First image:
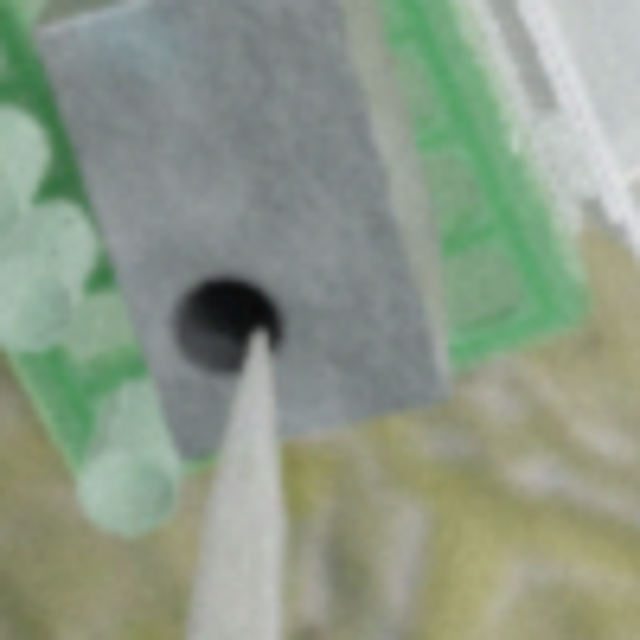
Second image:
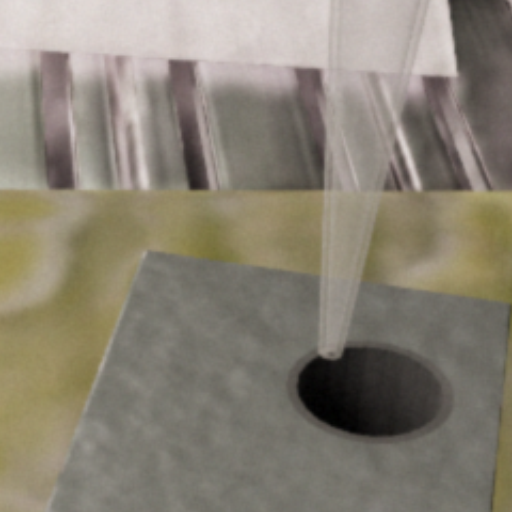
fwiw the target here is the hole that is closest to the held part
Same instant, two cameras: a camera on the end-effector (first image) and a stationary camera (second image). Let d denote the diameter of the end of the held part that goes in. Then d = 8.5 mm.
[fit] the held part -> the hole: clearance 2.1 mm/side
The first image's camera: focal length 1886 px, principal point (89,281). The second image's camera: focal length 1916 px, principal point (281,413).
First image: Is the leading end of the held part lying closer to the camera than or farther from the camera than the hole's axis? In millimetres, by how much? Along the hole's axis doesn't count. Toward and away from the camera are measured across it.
Closer, 1 mm

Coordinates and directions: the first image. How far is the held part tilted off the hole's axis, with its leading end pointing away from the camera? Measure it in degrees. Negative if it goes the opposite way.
-6

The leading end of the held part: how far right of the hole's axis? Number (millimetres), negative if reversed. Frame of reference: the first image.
4
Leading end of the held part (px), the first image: (260,336)
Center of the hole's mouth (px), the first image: (228,326)
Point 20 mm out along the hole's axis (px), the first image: (214,401)
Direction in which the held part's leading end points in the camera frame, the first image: [0.12, -0.50, 0.86]
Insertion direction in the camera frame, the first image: [0.14, -0.39, 0.91]
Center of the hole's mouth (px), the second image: (370,390)
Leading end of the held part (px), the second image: (330,353)
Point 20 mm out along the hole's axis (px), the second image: (395,191)
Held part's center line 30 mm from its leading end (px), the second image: (376,21)
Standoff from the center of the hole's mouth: 2 mm
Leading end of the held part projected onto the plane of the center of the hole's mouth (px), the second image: (327,375)
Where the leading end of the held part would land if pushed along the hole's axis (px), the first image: (261,328)
